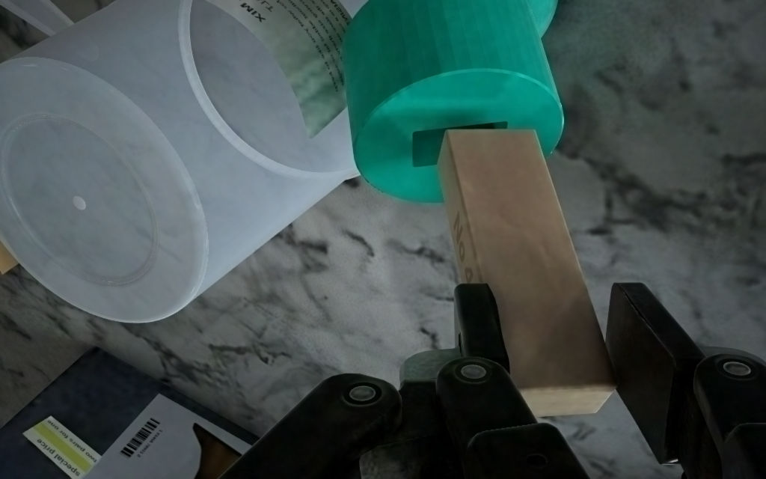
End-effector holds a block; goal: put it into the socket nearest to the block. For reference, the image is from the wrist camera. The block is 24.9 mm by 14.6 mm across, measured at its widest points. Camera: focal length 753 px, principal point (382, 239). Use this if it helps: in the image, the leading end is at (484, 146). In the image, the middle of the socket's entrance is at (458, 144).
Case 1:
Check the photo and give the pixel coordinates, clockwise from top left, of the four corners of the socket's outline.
(412, 131), (508, 121), (501, 157), (412, 167)
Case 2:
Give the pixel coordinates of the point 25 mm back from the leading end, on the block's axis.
(504, 218)
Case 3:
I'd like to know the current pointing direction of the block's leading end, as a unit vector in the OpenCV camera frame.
[-0.12, -0.80, 0.59]
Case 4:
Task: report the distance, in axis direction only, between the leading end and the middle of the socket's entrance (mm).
12
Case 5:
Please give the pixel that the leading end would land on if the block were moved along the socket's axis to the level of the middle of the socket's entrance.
(476, 112)
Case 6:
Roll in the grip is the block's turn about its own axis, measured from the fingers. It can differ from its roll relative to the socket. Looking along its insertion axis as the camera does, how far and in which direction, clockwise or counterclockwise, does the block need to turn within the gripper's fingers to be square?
It needs to turn 7° counterclockwise in the fingers.
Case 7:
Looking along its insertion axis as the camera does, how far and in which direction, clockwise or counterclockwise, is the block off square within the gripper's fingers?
It's 7° clockwise off square in the fingers.
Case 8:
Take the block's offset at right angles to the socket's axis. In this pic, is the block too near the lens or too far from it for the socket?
Too near
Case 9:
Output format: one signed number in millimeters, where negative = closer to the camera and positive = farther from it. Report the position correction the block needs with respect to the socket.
13
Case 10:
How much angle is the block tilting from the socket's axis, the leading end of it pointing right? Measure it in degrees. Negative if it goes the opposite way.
-1
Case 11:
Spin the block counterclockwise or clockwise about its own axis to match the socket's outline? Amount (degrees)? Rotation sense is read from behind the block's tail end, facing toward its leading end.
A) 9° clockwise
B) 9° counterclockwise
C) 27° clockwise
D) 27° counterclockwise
B
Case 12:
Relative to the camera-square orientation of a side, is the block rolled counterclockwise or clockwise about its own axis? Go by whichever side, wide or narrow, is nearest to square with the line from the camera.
clockwise
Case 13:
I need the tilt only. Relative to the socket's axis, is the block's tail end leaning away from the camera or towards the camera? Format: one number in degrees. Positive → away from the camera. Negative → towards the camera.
-5
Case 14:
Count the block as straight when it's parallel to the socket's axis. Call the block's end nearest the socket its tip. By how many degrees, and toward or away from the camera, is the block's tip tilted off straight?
5 degrees, away from the camera.
